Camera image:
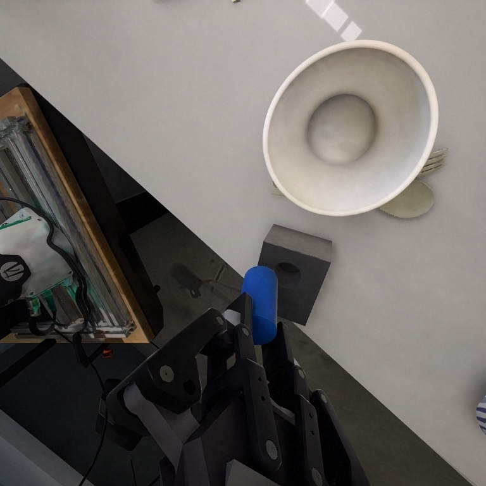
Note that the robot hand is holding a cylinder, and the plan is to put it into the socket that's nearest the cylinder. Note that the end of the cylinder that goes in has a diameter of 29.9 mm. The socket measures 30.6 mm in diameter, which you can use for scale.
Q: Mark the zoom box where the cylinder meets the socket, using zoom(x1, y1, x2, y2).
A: zoom(210, 210, 350, 350)
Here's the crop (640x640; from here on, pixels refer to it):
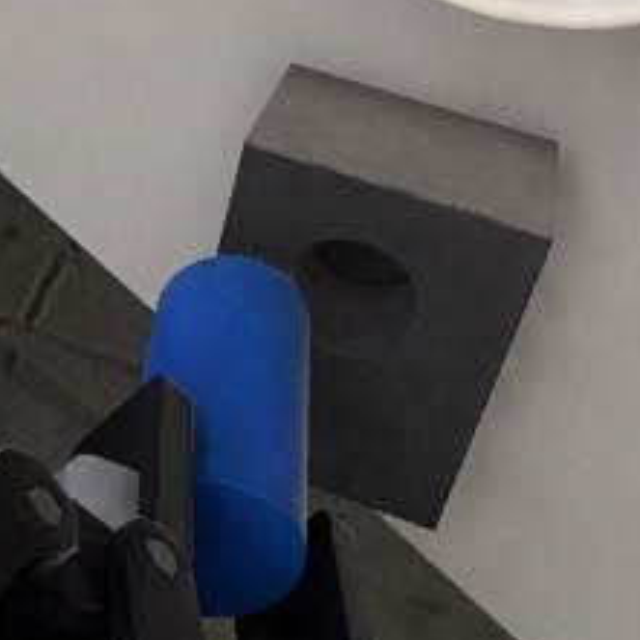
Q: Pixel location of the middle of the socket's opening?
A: (347, 299)
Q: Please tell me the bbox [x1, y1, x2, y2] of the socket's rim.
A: [280, 239, 418, 358]
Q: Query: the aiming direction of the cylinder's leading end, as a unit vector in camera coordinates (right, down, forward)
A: [0.12, -0.49, 0.87]
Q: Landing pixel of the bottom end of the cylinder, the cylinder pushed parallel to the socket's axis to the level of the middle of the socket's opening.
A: (272, 233)
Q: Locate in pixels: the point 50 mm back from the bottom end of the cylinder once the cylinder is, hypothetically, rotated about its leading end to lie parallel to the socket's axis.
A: (153, 482)
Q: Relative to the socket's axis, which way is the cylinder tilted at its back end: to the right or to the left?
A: right
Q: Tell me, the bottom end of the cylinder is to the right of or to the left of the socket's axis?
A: left
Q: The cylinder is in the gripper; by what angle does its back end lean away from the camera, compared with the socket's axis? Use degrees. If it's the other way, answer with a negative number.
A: 1
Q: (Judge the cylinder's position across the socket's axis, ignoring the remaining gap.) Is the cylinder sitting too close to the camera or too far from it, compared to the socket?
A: Too close
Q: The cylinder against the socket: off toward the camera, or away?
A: toward the camera
